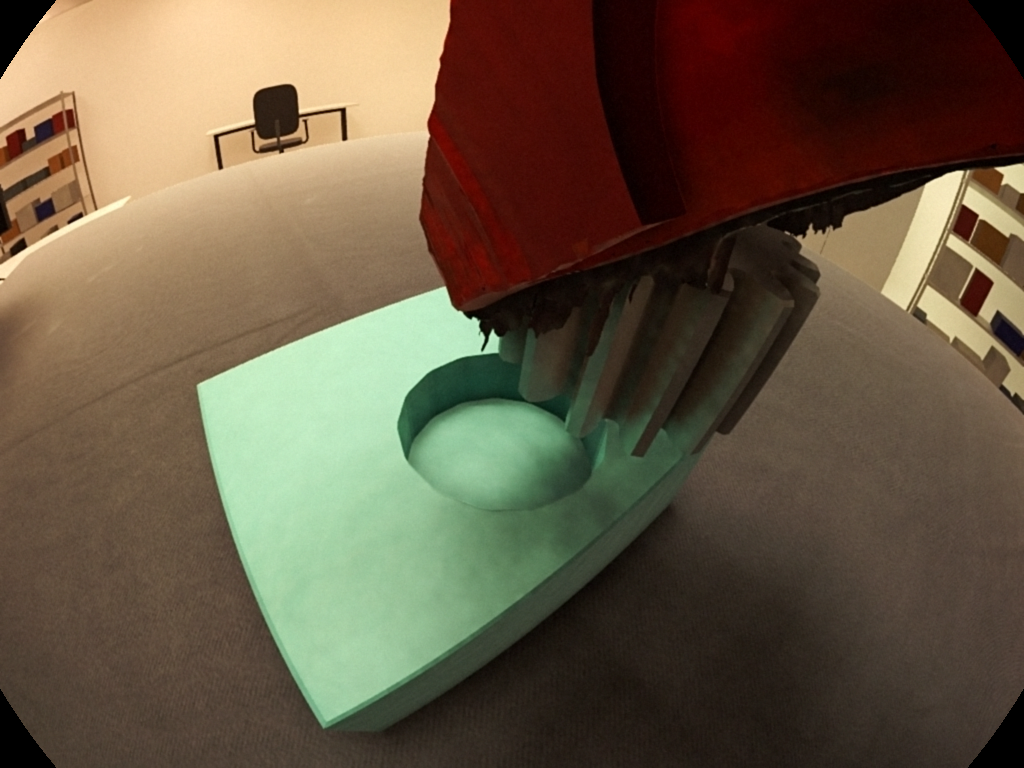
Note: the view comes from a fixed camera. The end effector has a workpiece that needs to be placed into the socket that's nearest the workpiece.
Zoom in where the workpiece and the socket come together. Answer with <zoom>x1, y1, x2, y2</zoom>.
<zoom>180, 150, 790, 760</zoom>
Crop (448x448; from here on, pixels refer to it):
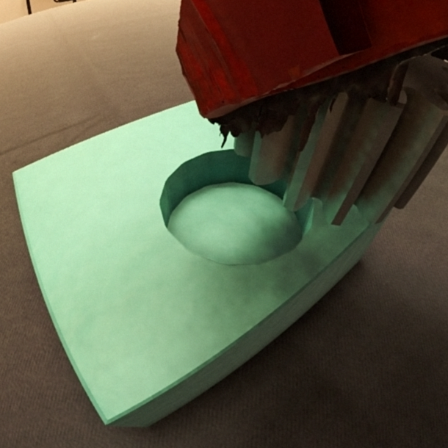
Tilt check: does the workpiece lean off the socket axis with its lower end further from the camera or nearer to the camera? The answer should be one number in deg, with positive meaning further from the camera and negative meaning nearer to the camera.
3.8
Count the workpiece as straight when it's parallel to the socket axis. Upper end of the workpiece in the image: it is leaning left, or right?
right
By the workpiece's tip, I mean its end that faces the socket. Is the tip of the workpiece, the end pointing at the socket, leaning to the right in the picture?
No
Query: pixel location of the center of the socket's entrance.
[237, 197]
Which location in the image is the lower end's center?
[328, 147]
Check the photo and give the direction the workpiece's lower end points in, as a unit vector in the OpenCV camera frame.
[-0.10, 0.69, 0.72]
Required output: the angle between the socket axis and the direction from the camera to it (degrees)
43.2
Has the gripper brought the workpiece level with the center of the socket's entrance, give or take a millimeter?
no
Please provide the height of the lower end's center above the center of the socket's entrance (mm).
22.8
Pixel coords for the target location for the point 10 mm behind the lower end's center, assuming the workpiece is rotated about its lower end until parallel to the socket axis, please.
[339, 108]
